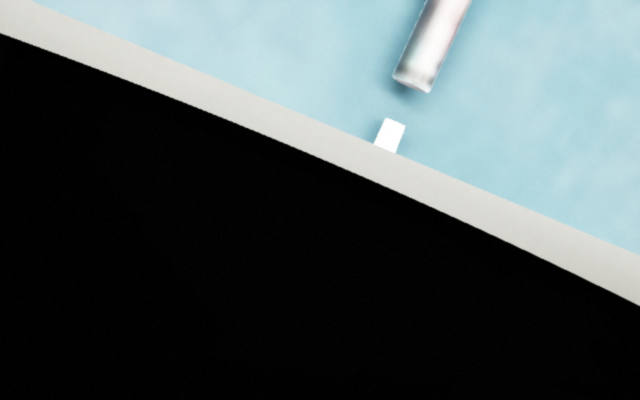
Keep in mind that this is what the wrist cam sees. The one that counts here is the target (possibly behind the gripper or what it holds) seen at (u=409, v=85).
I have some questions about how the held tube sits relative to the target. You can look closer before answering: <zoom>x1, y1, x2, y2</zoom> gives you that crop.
<zoom>360, 80, 460, 180</zoom>
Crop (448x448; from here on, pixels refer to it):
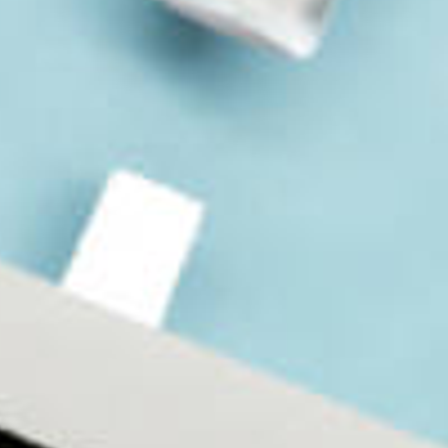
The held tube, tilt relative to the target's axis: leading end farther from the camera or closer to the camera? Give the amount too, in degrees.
2° farther
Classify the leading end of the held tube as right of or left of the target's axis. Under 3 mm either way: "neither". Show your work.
Leading end at (158, 188), target at (223, 24)
Gap along the axis ≈ 10.5 mm
Pushed straight in, it lands at (231, 31)
Its miss has a component of 9.7 px right
Scale that way ≈ 16.44 px/mm
Offset = 9.7 / 16.44 = 0.6 mm
Final answer: neither
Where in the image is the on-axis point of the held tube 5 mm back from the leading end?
(127, 263)
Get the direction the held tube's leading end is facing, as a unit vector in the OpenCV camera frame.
[0.38, -0.92, -0.09]
